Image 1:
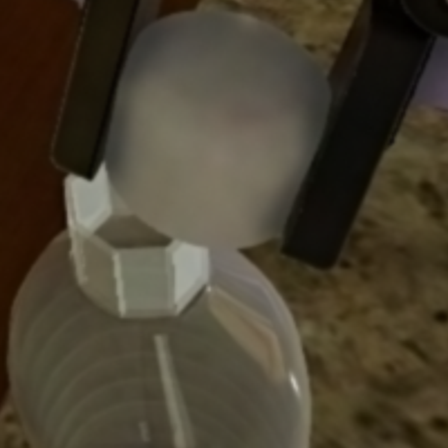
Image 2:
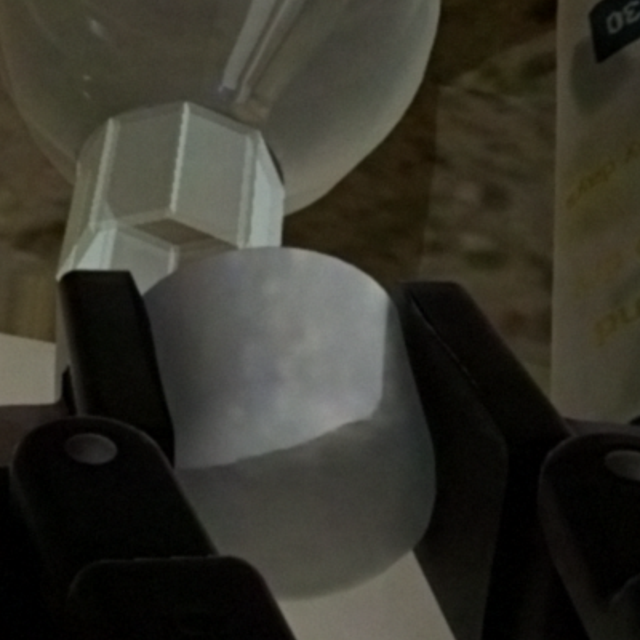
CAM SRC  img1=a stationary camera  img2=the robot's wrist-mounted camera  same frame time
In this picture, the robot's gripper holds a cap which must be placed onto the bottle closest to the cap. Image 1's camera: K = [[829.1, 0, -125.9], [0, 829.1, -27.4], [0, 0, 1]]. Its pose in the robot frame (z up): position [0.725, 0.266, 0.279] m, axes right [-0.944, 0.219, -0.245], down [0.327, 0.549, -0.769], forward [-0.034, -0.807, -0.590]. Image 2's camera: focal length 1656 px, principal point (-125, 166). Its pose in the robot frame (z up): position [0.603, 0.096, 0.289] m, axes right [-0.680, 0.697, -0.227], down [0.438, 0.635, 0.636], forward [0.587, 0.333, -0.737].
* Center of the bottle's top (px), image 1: (132, 197)
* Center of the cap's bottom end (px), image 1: (198, 166)
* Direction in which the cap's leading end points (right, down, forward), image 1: [0.07, 0.75, 0.65]
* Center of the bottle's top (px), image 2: (164, 289)
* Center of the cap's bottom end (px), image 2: (257, 350)
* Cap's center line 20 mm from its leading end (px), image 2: (286, 505)
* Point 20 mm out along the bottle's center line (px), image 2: (144, 429)
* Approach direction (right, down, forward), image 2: [0.23, -0.64, 0.74]
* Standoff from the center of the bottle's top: 9 mm
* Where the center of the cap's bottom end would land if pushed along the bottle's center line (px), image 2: (262, 286)
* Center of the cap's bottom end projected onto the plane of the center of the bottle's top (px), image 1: (199, 203)

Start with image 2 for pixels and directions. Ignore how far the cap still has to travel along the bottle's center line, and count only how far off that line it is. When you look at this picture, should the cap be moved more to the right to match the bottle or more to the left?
left

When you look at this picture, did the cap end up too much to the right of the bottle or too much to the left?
right

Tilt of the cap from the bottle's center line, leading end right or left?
Left

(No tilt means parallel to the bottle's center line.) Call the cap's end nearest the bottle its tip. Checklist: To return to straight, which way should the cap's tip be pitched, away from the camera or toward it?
The tip should be pitched 2° toward the camera.

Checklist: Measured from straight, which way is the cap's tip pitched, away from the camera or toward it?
The tip is pitched 2° away from the camera.

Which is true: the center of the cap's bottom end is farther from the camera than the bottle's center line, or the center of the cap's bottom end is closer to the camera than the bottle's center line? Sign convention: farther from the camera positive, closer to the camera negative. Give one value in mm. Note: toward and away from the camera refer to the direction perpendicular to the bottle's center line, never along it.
-2
